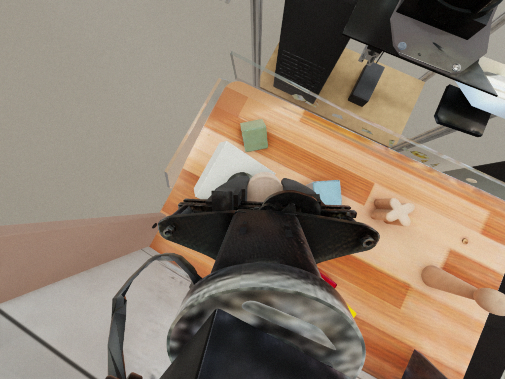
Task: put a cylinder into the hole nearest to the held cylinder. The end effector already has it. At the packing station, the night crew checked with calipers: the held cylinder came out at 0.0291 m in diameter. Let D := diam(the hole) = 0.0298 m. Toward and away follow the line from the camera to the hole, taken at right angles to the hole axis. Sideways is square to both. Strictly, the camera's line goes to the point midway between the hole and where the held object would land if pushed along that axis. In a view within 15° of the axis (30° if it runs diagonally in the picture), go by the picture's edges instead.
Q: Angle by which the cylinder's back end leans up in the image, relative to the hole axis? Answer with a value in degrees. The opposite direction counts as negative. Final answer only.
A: -12
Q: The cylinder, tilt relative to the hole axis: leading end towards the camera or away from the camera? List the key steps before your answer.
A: Leading end at (264, 188)
30 mm back along its center line: (264, 197)
If it were straight, that would be at (282, 197)
The difference has a component of 13.2 px towards the camera
At about 1.21 px/mm, that's 13.2 / 1.21 = 10.9 mm
Its back end leans asin(10.9 / 30) = 21° that way, so its leading end points away from the camera
So: away
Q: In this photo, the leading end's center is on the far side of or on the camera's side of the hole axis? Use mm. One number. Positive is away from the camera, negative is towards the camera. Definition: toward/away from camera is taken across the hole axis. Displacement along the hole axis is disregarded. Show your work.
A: Leading end at (264, 188), hole at (241, 188)
Gap along the axis ≈ 9.1 mm
Pushed straight in, it lands at (260, 186)
Its miss has a component of 14.7 px away from the camera
Scale that way ≈ 1.01 px/mm
Offset = 14.7 / 1.01 = 14.6 mm
So: +14.6
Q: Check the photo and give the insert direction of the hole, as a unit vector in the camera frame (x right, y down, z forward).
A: [-0.36, -0.21, 0.91]
